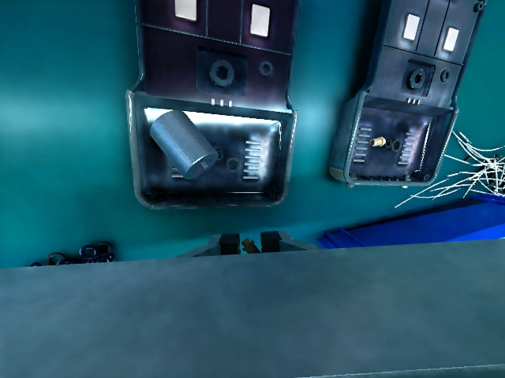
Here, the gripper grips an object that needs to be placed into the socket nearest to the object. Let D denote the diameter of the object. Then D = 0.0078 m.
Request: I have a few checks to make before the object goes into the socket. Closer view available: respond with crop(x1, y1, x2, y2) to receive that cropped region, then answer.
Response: crop(150, 140, 280, 270)
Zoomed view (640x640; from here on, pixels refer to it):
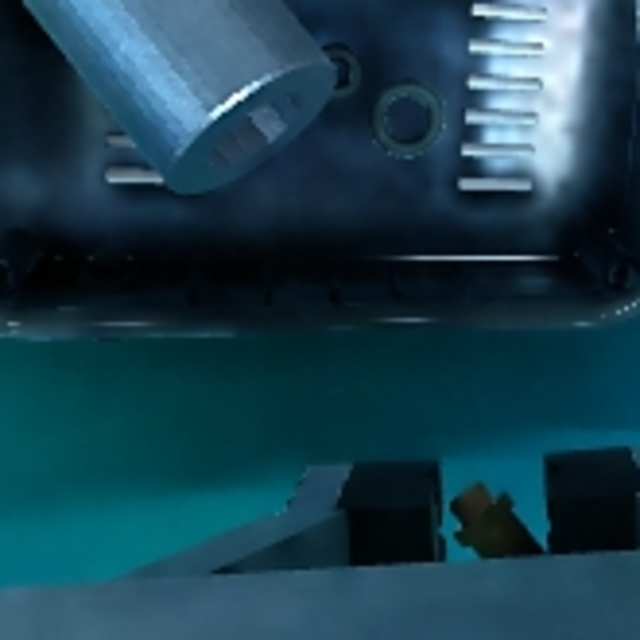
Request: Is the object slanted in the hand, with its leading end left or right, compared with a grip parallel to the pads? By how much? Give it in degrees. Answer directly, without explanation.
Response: 37° left
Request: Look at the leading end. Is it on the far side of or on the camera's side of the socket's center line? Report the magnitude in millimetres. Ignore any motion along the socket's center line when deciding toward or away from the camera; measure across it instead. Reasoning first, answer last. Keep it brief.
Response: Leading end at [462, 492], socket at [256, 131]
Gap along the axis ≈ 44.8 mm
Pushed straight in, it lands at [224, 190]
Its miss has a component of 28.1 px away from the camera
Scale that way ≈ 2.72 px/mm
Offset = 28.1 / 2.72 = 10.3 mm
Answer: 10.3 mm to the far side
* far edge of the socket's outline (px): [266, 146]
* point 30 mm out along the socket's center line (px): [429, 347]
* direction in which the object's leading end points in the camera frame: [-0.64, -0.76, 0.13]
